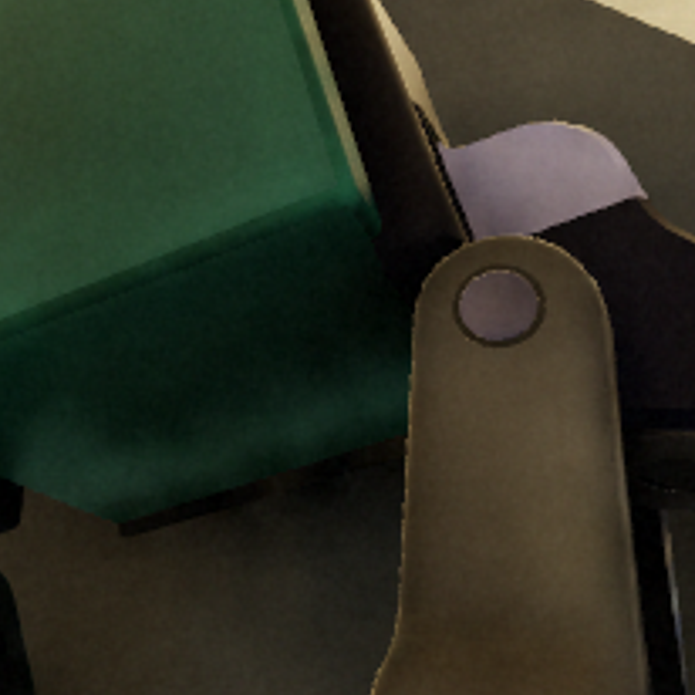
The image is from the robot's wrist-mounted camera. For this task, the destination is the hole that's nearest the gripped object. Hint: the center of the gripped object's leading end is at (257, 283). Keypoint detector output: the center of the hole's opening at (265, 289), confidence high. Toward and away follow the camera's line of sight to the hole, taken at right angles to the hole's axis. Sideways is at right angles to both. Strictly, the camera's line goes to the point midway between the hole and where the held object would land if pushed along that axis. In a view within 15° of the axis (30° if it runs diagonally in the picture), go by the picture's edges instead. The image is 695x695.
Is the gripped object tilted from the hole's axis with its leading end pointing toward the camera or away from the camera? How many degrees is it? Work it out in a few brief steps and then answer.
Leading end at (257, 283)
50 mm back along its center line: (54, 80)
If it were straight, that would be at (54, 83)
The difference has a component of 2.4 px away from the camera
At about 6.34 px/mm, that's 2.4 / 6.34 = 0.4 mm
Its back end leans asin(0.4 / 50) = 0° that way
Answer: 0 degrees
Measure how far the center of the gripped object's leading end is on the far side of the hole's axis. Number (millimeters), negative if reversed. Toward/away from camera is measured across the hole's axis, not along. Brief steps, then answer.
Leading end at (257, 283), hole at (265, 289)
Gap along the axis ≈ 9.2 mm
Pushed straight in, it lands at (282, 308)
Its miss has a component of 25.6 px toward the camera
Scale that way ≈ 5.95 px/mm
Offset = 25.6 / 5.95 = 4.3 mm
Answer: -4.3
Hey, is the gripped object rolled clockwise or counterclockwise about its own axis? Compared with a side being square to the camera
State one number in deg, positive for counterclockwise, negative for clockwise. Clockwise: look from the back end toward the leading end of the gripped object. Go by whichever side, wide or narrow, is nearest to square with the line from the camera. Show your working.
Across its leading end, its midline runs from (102, 343) to (428, 217)
Square to the camera, that would run from (128, 420) to (379, 154)
So it's rolled about 29° clockwise
Answer: -29
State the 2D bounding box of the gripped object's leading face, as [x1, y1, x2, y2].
[92, 78, 502, 531]
